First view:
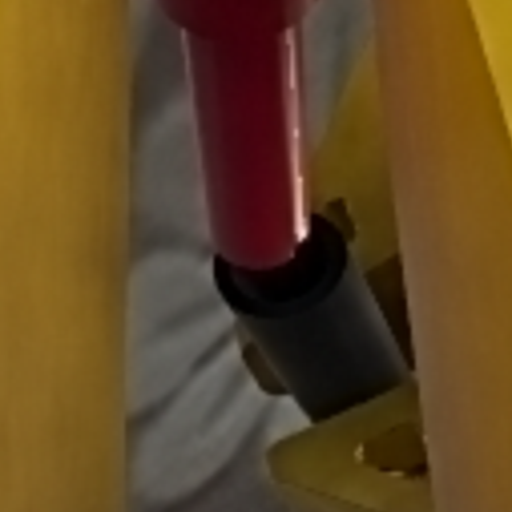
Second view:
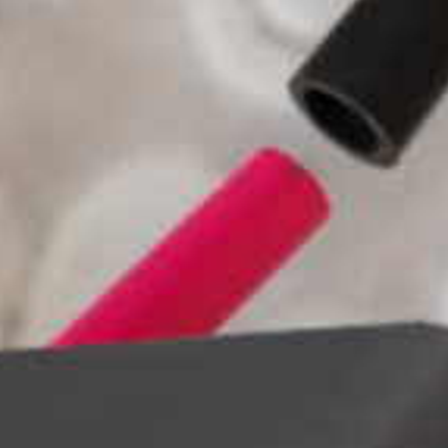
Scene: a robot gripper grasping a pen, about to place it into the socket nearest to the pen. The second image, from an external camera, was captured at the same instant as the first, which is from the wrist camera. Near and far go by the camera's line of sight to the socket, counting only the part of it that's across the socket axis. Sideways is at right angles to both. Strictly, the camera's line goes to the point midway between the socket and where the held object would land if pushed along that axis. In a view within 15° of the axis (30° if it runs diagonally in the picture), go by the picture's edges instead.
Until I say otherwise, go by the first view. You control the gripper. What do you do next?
Tilt the pen's back end 10 degrees to the left and 7 degrees away from the viewer, pivoting on its leading end. Then guide it straight in.
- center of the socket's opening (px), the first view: [279, 261]
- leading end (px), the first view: [258, 226]
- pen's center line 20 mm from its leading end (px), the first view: [247, 96]
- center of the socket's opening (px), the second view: [341, 122]
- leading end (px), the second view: [291, 187]
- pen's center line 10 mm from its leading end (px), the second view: [195, 279]
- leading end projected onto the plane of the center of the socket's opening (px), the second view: [341, 123]
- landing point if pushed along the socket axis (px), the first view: [279, 261]
